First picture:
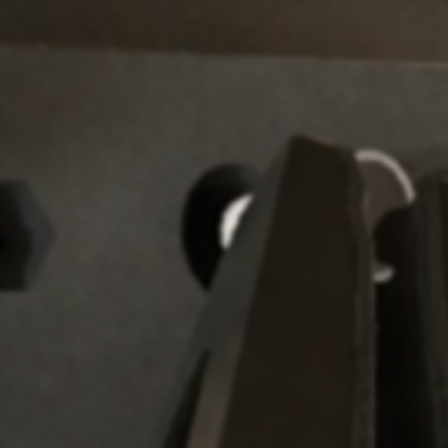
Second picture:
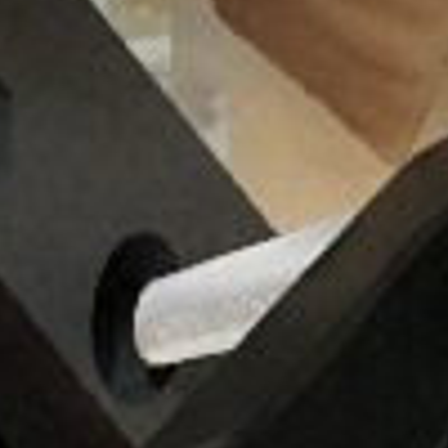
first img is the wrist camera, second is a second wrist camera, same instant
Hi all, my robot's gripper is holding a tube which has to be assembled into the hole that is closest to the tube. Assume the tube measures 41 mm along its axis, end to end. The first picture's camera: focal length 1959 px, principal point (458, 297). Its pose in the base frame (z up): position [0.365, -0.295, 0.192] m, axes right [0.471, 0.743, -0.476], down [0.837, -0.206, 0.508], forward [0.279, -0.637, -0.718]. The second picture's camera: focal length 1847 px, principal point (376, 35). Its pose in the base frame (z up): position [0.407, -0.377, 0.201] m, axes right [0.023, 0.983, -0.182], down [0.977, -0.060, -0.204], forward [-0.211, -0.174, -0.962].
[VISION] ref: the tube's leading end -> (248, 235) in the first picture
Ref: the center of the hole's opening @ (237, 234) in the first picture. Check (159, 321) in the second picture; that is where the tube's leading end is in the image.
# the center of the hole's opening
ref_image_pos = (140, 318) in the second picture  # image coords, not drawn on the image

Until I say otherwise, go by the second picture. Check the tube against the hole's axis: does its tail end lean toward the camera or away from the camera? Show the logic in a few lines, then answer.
Leading end at (159, 321)
10 mm back along its center line: (256, 293)
If it were straight, that would be at (279, 313)
The difference has a component of 17.6 px toward the camera
At about 8.38 px/mm, that's 17.6 / 8.38 = 2.1 mm
Its tail end leans asin(2.1 / 10) = 12° that way, so its leading end points away from the camera
Answer: Toward

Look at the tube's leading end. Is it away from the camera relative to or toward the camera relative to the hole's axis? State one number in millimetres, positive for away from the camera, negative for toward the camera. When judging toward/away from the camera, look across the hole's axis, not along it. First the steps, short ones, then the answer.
The second picture: leading end at (159, 321), hole at (140, 318)
The first picture: leading end at (248, 235), hole at (237, 234)
Let g be the gap along the axis, d the offset away from the second picture's camera, and s the offset downward in the second picture
s ≈ 0.3 mm
In the second picture it looks 1.3 mm out along the axis: 0.79 g + 0.61 d = 1.3
In the first picture it looks 0.1 mm across the axis (down is positive): -0.52 d + 0.85 s = 0.1
Solving: g = 1.4 mm, d = 0.3 mm
Answer: 0.3

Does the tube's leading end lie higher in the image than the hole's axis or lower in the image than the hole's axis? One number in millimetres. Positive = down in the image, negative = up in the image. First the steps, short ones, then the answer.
Leading end at (159, 321), hole at (140, 318)
Gap along the axis ≈ 1.4 mm
Pushed straight in, it lands at (143, 322)
Its miss has a component of 4.5 px down in the image
Scale that way ≈ 14.47 px/mm
Offset = 4.5 / 14.47 = 0.3 mm
Answer: 0.3

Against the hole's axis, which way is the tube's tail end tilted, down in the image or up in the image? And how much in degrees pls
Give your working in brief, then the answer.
Leading end at (159, 321)
10 mm back along its center line: (256, 293)
If it were straight, that would be at (279, 313)
The difference has a component of 21.5 px up in the image
At about 15.2 px/mm, that's 21.5 / 15.2 = 1.4 mm
Its tail end leans asin(1.4 / 10) = 8° that way, so its leading end points down in the image
Answer: Up, 8 deg
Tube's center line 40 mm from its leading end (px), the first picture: (369, 216)
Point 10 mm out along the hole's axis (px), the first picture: (290, 229)
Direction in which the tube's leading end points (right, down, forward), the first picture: [-0.30, 0.00, 0.95]
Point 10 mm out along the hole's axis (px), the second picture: (259, 310)
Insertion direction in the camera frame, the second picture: [-0.86, 0.13, 0.49]
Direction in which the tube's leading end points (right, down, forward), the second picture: [-0.72, 0.28, 0.64]
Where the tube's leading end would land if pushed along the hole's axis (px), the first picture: (241, 236)
